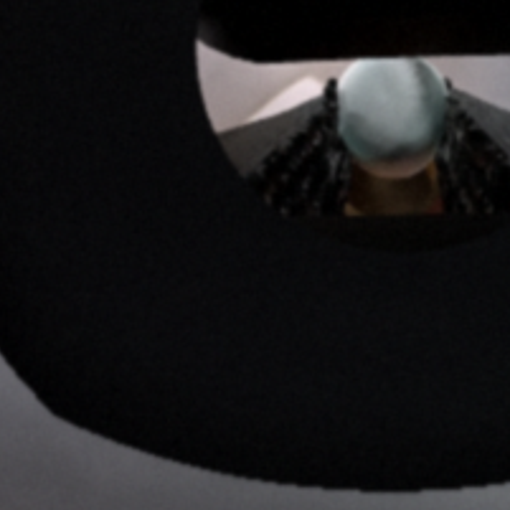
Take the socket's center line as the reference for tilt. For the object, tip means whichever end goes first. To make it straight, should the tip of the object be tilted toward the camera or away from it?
The tip should be tilted 14° toward the camera.

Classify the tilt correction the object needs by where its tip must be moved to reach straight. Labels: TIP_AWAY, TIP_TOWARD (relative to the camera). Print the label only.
TIP_TOWARD

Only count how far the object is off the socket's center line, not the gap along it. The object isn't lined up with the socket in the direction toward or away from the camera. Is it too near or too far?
Too far

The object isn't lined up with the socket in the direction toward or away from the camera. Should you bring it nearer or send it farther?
Nearer

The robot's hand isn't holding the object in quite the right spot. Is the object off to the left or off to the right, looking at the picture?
It's off to the right.
